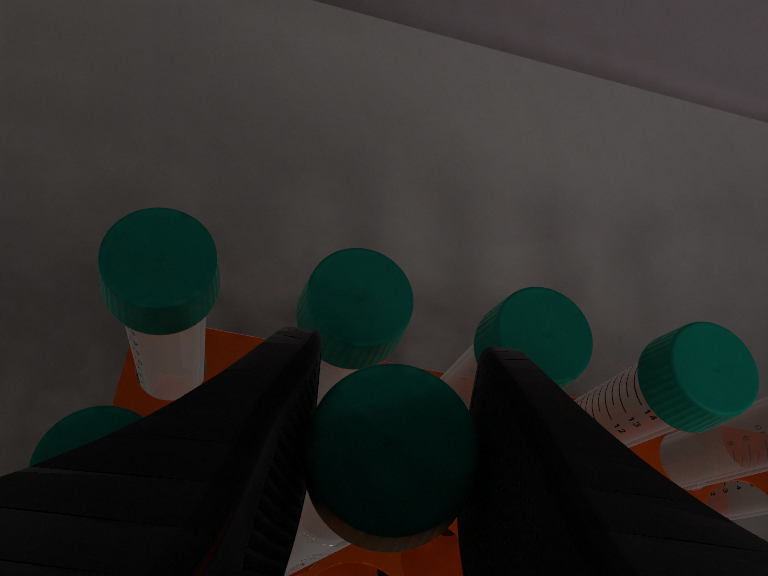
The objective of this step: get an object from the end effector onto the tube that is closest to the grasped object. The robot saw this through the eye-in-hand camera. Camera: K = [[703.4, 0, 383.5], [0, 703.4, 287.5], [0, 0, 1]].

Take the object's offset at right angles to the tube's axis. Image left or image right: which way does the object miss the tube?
Image right
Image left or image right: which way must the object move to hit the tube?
Image left
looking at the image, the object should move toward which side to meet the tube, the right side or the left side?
the left side
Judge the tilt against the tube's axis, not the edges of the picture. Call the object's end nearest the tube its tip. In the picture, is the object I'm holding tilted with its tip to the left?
No
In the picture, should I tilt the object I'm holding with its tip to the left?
Yes
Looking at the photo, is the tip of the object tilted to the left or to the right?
To the right.
